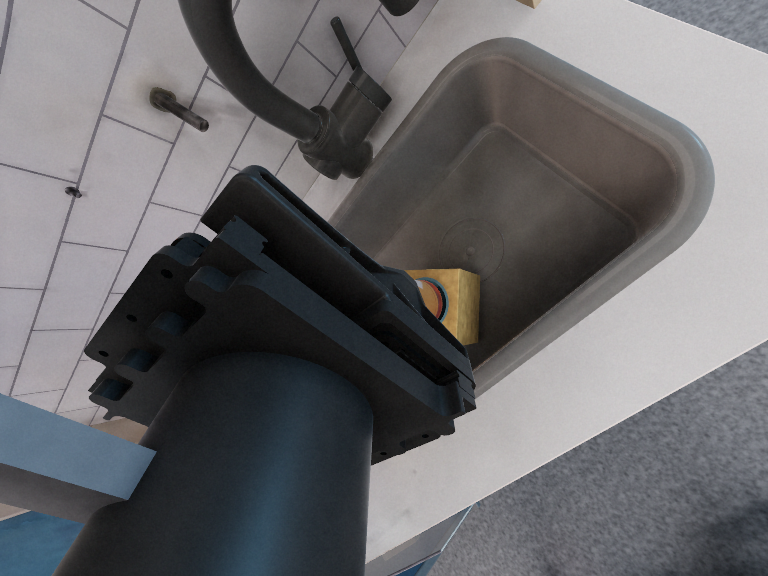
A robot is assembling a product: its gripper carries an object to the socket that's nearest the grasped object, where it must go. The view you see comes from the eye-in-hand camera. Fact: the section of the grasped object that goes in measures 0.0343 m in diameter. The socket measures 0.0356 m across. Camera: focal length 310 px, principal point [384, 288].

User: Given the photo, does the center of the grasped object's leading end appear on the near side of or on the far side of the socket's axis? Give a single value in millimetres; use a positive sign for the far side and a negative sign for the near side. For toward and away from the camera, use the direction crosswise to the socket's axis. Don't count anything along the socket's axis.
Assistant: -0.1
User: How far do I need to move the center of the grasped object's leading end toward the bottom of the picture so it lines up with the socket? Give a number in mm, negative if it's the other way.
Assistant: +0.1
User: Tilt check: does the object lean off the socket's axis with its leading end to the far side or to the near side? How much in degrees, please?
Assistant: far side, 5°
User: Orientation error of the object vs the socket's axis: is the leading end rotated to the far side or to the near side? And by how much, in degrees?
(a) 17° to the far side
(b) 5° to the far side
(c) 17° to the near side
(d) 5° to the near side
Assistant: b
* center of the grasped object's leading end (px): [421, 303]
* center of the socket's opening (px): [423, 303]
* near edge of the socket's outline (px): [446, 305]
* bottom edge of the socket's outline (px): [421, 328]
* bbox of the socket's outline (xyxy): [403, 279, 446, 328]
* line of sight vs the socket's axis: 28°
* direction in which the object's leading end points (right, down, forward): [0.50, -0.01, 0.86]
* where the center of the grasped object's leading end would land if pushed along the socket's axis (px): [423, 303]
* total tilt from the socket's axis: 7°
